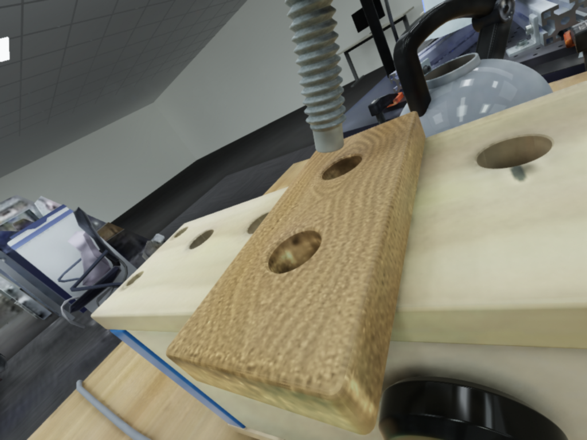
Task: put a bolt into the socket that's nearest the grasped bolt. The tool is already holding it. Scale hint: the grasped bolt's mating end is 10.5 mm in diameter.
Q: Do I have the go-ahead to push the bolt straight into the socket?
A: No. Tilt the bolt's top 17.9° to the left and 5.7° further from the camera, pivoting on its bottom. Then slide it straight in.
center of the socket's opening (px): (340, 166)
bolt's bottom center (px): (330, 148)
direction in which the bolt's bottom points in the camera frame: [0.20, 0.81, 0.54]
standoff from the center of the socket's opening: 6.7 mm
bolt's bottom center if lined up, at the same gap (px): (331, 147)
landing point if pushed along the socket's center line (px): (339, 166)
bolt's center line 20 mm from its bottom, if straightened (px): (296, 82)
